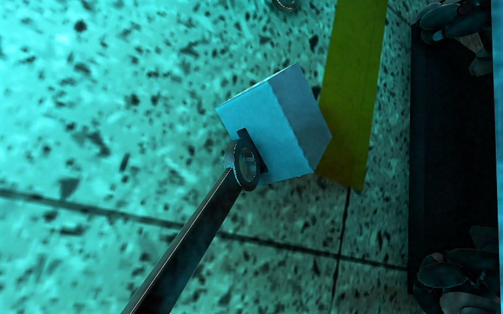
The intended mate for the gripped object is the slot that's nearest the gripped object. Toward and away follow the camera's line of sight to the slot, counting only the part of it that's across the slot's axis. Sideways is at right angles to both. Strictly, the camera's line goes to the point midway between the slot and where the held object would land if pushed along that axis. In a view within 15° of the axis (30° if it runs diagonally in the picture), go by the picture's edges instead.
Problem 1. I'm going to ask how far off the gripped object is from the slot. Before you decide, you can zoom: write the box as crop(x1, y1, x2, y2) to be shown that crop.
crop(90, 70, 320, 300)
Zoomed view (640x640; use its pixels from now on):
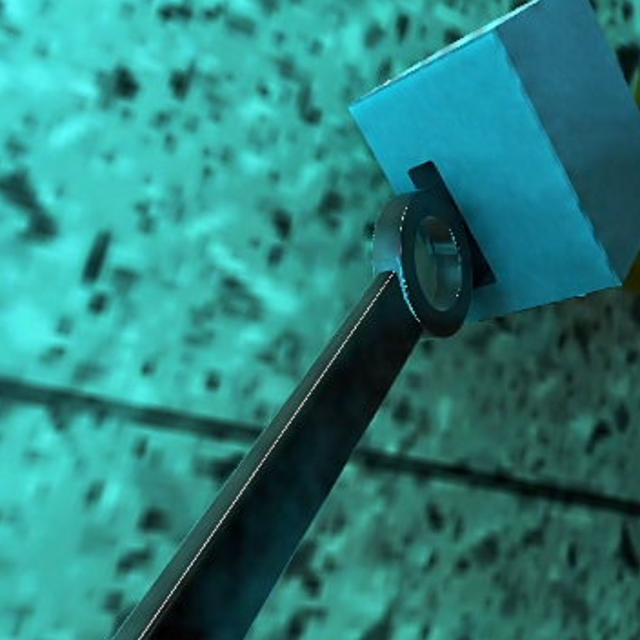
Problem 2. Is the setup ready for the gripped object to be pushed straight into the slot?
Not yet. Tilt the gripped object's back end 7° left, pivoting on its leading end. Turn it 11° counterclockwise, as seen from its back end. Then guide it straight in.
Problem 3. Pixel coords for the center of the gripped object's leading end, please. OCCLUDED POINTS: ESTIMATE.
x=450, y=227
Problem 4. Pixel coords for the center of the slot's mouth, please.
x=452, y=226
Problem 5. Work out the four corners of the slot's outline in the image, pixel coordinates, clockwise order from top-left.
x=406, y=170, x=432, y=159, x=498, y=282, x=471, y=289
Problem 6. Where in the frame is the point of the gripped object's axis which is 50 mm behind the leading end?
x=357, y=369
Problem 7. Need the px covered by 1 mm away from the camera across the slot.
3.4
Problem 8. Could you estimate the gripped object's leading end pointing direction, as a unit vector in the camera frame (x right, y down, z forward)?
[0.33, -0.52, 0.79]
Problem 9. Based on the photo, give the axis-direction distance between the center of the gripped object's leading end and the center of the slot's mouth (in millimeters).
1.0 mm
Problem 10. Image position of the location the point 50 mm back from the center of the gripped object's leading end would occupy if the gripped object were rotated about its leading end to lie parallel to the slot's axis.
x=330, y=350
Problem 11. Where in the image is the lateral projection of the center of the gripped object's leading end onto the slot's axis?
x=450, y=228
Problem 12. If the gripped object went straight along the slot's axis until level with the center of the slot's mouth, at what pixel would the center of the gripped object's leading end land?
x=452, y=225
